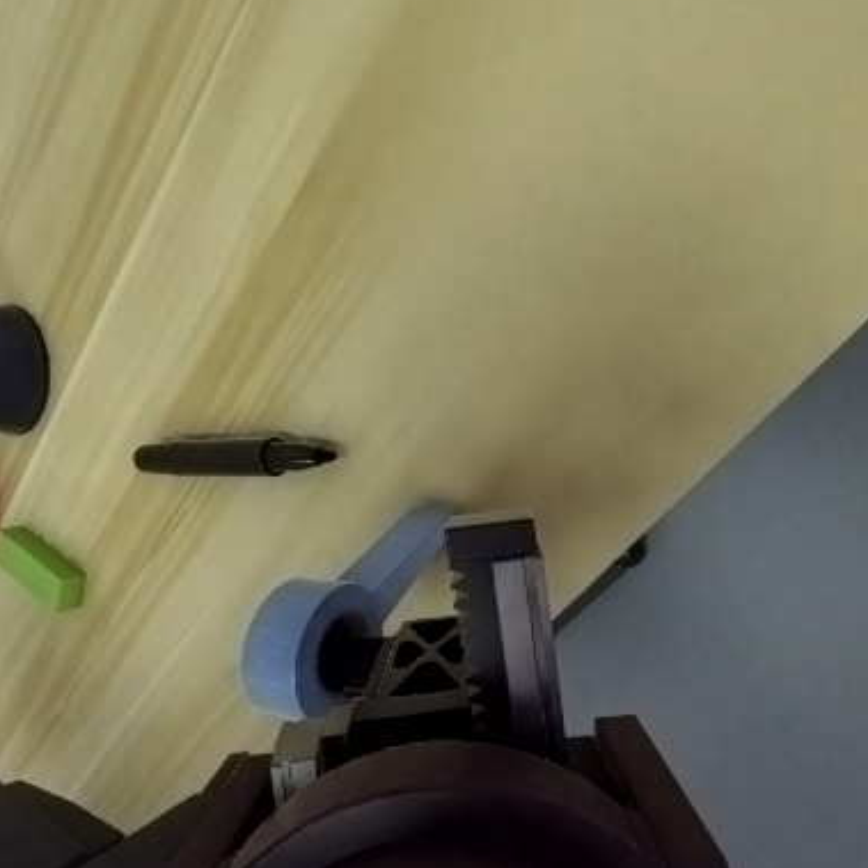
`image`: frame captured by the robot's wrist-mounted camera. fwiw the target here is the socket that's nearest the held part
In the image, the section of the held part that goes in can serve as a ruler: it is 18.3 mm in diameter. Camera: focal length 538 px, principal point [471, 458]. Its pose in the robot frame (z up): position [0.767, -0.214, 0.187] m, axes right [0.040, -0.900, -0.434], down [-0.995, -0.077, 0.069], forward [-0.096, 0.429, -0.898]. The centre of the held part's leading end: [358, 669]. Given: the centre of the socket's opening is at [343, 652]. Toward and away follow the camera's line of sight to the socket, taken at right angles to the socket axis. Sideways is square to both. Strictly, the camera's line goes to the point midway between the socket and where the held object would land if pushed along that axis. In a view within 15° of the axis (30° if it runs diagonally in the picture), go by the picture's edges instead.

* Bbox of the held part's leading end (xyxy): [340, 635, 375, 704]
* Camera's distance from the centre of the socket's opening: 16.5 cm
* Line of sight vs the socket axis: 53°
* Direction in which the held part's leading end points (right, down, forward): [-0.94, 0.09, 0.33]
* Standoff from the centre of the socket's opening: 2.6 mm
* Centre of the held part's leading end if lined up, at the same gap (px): [351, 653]
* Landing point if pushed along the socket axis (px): [351, 667]
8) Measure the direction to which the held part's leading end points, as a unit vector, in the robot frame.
[-0.16, 0.98, 0.12]
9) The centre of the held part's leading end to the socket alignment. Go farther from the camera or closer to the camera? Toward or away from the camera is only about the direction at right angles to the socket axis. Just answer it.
Closer
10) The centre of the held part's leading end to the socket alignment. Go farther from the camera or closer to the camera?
Closer
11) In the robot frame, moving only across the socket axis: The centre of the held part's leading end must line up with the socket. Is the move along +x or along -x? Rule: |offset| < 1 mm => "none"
+x
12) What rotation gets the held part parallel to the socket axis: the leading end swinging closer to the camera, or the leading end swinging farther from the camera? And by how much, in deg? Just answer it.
4° farther
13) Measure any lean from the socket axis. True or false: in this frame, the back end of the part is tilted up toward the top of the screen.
True
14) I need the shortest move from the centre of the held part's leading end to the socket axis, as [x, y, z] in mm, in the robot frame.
[5.6, 0.5, 2.9]
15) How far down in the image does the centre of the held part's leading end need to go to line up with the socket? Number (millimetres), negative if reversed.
-3.5
